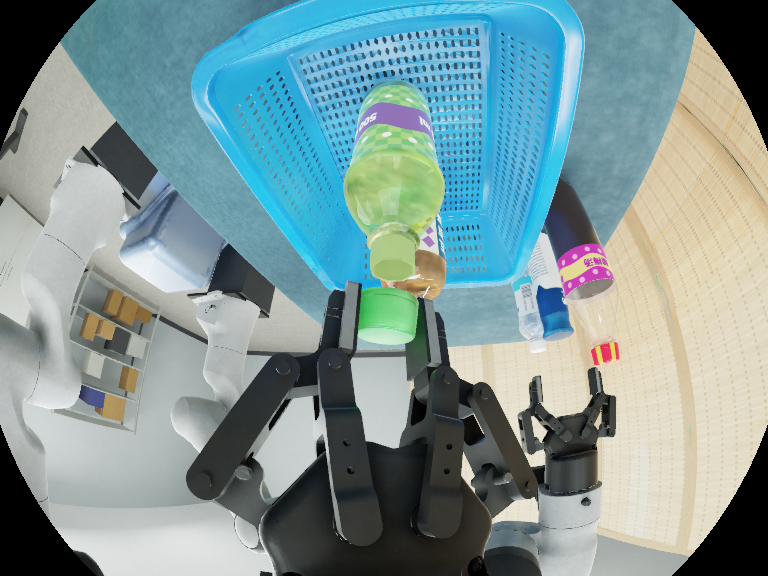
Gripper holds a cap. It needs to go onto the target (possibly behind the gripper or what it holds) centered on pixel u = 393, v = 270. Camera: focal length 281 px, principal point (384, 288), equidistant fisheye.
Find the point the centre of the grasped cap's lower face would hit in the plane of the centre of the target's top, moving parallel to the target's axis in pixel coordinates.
(388, 268)
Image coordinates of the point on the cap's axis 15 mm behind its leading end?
(384, 329)
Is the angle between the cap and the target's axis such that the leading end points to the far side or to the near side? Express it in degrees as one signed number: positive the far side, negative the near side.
-1
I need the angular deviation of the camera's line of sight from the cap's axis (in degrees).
66°
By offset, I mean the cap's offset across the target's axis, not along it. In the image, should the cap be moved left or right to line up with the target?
Right
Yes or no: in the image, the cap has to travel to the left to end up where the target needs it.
No
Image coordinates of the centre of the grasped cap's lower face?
(387, 300)
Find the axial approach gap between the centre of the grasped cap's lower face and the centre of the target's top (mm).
19 mm
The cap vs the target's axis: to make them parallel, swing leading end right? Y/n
no
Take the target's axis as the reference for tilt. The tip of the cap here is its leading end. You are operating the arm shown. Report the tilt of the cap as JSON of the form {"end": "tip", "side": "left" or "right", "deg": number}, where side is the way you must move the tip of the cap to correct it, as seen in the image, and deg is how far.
{"end": "tip", "side": "left", "deg": 3}
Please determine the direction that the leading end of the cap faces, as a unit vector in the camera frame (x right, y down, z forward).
[0.10, -0.89, 0.45]
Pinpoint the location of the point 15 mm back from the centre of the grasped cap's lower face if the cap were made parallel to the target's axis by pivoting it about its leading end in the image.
(386, 329)
